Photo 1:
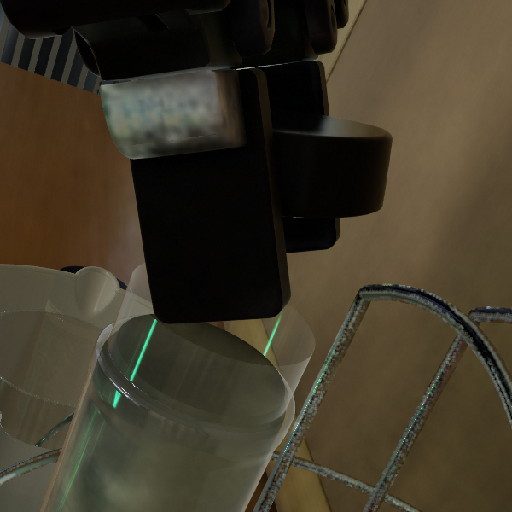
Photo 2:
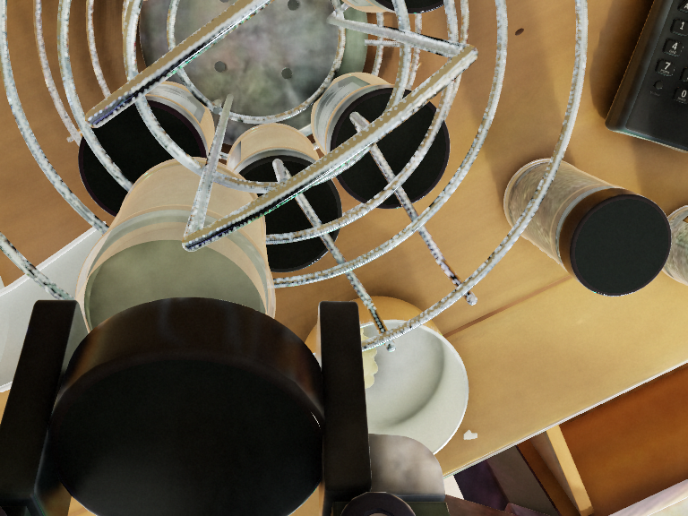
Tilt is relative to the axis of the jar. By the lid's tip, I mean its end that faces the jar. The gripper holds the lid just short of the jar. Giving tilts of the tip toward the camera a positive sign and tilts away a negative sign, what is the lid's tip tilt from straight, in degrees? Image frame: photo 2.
+17°
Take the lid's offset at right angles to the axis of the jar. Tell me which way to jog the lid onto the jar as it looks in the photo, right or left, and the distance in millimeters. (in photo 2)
Left, 6.9 millimeters
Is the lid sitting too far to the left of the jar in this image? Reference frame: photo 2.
No
